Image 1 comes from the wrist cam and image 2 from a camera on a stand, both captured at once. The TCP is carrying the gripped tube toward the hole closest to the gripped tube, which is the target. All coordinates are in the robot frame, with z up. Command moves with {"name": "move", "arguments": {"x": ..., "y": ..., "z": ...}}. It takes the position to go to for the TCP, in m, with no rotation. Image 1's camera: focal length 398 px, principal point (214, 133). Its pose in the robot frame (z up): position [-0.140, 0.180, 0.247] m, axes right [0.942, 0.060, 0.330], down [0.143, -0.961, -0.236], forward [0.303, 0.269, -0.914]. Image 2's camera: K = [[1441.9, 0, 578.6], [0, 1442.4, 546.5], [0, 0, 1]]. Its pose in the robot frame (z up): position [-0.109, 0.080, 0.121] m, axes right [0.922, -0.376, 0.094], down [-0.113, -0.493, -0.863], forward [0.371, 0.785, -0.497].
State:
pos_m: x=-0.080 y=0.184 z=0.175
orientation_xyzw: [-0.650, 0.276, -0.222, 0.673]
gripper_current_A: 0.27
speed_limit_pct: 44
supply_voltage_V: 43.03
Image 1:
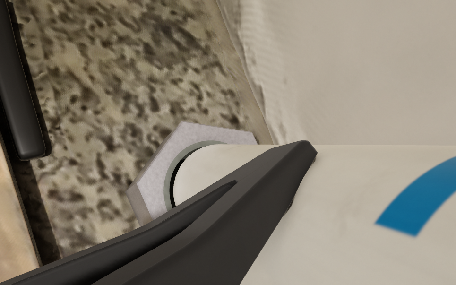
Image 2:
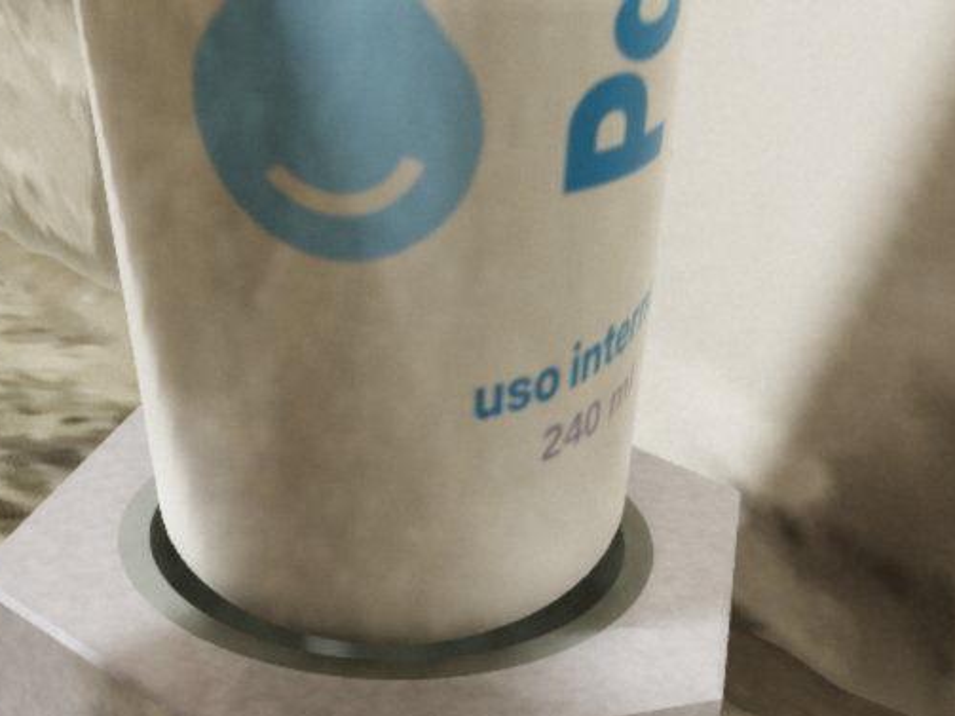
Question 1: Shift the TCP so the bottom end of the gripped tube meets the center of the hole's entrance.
{"name": "move", "arguments": {"x": -0.080, "y": 0.184, "z": 0.168}}
